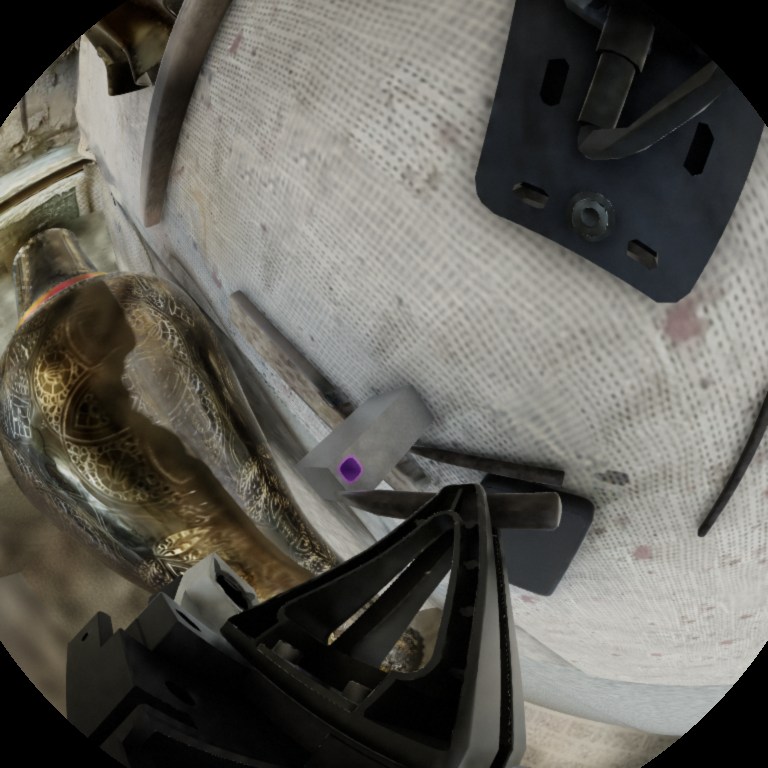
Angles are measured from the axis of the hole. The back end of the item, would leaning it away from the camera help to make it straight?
No

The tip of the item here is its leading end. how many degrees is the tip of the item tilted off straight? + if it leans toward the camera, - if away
+9.5°

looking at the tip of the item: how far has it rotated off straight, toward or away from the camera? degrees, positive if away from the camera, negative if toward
-9.5°

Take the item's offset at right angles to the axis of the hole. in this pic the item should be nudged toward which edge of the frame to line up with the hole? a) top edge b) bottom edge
a

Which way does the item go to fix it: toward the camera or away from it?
Away from the camera, 6.3 mm.

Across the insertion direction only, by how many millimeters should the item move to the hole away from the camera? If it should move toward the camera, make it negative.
+6.3 mm

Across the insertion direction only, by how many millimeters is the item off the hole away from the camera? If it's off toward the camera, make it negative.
-6.3 mm
